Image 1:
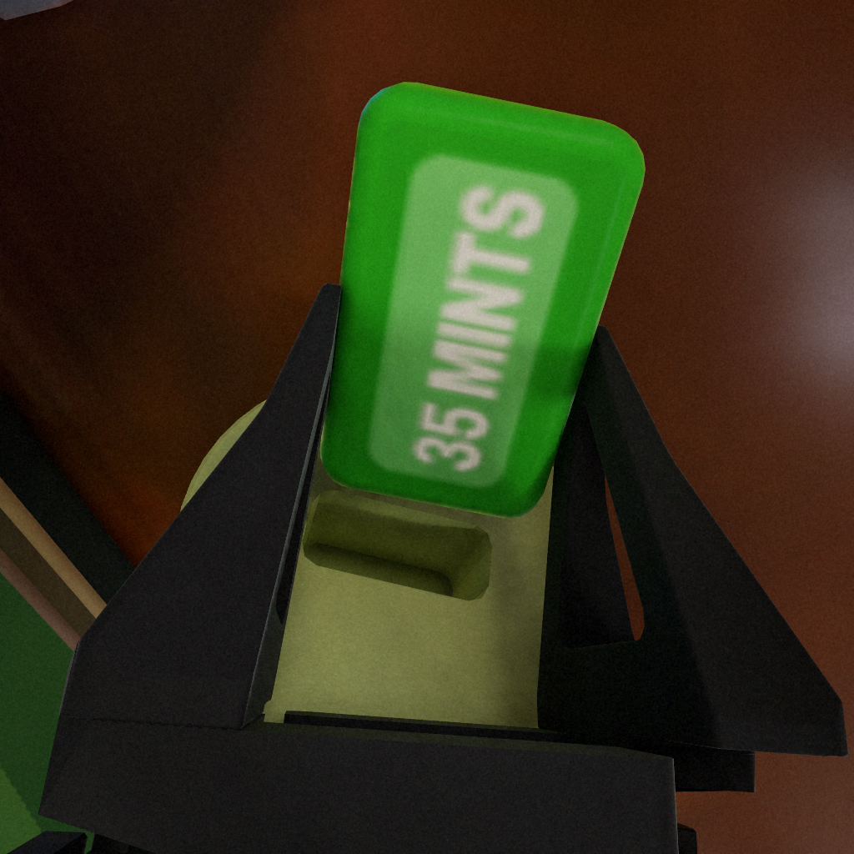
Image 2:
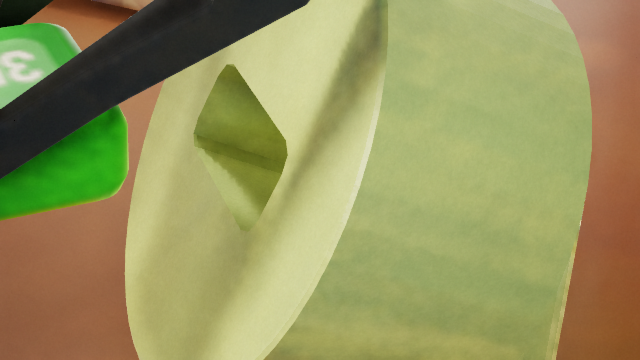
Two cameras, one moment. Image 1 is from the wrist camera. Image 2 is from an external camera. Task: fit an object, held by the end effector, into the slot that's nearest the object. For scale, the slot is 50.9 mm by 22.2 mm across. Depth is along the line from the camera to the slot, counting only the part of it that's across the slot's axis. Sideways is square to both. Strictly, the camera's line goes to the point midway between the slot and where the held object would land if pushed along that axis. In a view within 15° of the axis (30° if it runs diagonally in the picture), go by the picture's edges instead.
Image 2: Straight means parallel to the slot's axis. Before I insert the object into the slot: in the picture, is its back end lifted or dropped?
Dropped
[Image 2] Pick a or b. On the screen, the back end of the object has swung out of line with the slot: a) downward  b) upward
a
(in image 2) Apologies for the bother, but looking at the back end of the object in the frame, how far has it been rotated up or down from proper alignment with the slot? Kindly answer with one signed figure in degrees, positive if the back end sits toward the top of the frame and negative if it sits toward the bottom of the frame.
-27°
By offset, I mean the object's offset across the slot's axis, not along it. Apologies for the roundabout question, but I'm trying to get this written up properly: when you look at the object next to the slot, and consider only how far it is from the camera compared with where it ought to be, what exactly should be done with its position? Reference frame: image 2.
Move it farther from the camera
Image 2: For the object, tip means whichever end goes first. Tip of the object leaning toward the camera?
Yes
